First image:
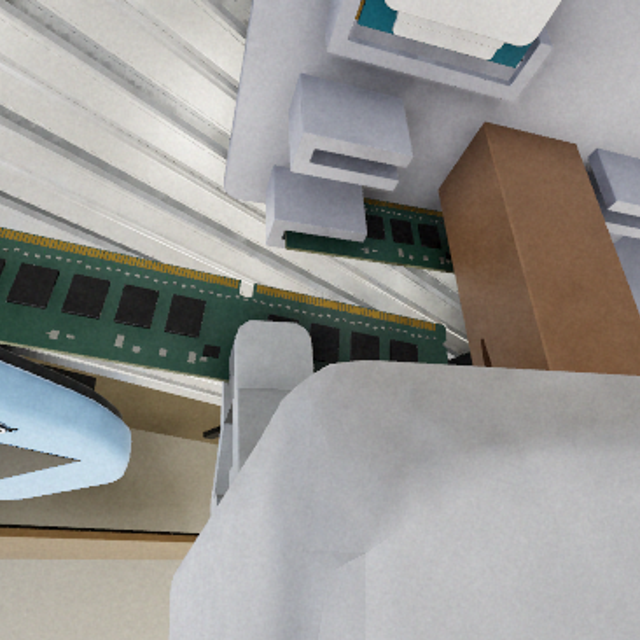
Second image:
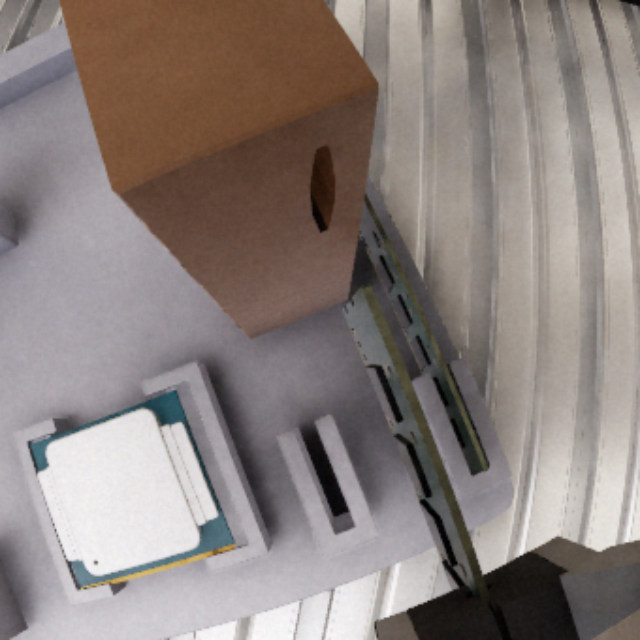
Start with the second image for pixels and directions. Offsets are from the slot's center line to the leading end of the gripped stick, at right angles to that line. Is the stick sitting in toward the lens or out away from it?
out
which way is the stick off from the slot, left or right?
left
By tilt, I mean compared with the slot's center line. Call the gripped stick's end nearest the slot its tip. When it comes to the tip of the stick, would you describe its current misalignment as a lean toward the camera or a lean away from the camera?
Toward
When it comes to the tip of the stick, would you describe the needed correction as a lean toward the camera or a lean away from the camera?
Away
